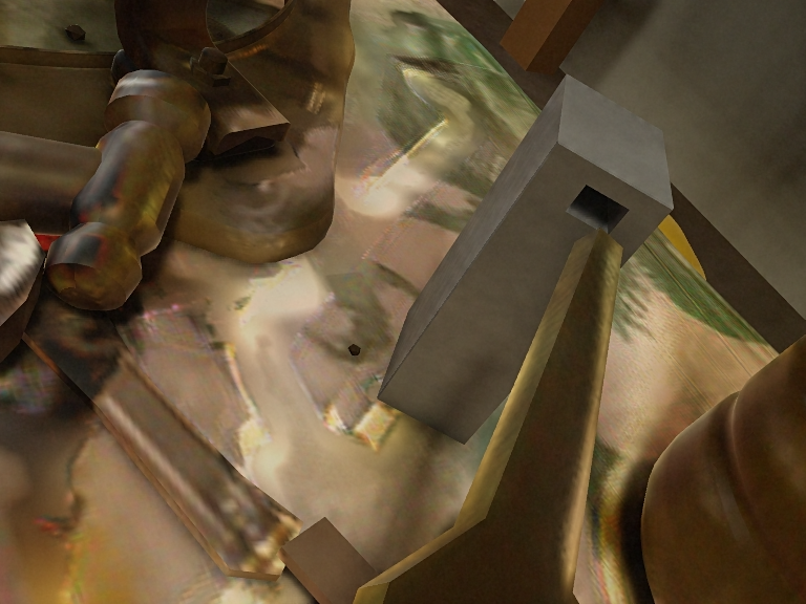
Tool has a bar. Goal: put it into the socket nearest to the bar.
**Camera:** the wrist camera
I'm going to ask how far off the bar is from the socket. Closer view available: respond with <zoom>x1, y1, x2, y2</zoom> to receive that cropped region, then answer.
<zoom>436, 60, 806, 430</zoom>
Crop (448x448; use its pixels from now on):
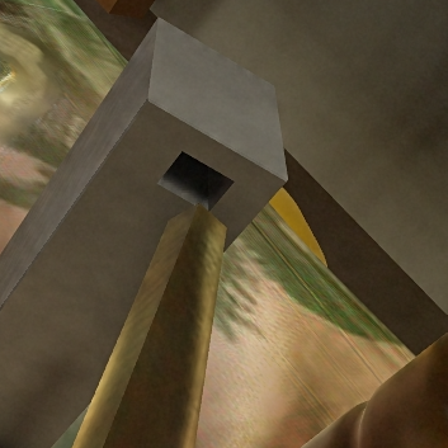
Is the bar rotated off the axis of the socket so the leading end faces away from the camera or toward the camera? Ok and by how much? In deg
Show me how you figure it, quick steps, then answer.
If it were straight, the bar would be seen about 31° from end-on
It's seen about 39° from end-on
Its tail end leans 39 - 31 = 8° away from the camera, so its leading end points toward the camera
=> toward, 8°
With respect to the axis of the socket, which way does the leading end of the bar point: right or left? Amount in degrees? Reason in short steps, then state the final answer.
Leading end at (197, 223)
20 mm back along its center line: (165, 344)
If it were straight, that would be at (195, 328)
The difference has a component of 30.5 px left
At about 10.42 px/mm, that's 30.5 / 10.42 = 2.9 mm
Its tail end leans asin(2.9 / 20) = 8° that way, so its leading end points right
=> right, 8°
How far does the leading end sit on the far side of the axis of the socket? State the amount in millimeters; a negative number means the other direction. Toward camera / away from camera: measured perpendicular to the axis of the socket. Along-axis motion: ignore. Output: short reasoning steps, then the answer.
Leading end at (197, 223), socket at (195, 182)
Gap along the axis ≈ 15.2 mm
Pushed straight in, it lands at (198, 162)
Its miss has a component of 20.3 px toward the camera
Scale that way ≈ 6.89 px/mm
Offset = 20.3 / 6.89 = 2.9 mm
=> -2.9
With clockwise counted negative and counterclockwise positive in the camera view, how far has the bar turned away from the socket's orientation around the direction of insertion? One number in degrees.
-16°
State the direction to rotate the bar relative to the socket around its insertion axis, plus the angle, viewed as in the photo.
counterclockwise, 16°
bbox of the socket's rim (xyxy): [157, 151, 234, 213]
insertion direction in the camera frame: [0.22, -0.58, 0.79]
